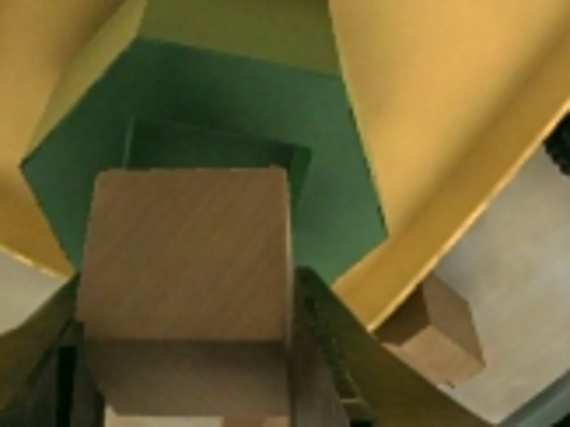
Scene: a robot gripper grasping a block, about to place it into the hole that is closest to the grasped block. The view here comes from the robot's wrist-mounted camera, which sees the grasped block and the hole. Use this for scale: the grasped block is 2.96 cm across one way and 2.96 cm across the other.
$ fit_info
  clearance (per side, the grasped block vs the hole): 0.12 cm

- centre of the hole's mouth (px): [205, 206]
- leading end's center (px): [201, 220]
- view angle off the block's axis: 56.4°
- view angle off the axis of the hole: 34.9°
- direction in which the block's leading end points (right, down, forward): [0.05, -0.77, 0.64]
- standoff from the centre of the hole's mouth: 10.7 mm
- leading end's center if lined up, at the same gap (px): [202, 241]
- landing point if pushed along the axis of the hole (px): [204, 185]
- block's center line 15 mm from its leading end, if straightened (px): [195, 277]

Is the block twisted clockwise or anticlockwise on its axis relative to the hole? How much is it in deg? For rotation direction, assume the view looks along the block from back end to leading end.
16.2° anticlockwise

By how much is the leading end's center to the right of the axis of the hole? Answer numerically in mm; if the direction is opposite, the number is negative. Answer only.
-0.5

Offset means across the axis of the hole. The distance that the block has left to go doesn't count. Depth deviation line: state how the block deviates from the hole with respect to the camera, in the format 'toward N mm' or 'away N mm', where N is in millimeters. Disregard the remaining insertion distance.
toward 4.5 mm

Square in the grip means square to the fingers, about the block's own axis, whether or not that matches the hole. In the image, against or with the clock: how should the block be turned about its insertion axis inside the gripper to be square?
with the clock

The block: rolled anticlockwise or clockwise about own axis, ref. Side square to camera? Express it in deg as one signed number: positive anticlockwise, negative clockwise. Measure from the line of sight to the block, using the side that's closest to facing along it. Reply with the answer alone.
9.2

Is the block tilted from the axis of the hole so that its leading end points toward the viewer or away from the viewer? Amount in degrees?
20.5° toward
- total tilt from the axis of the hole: 20.6°
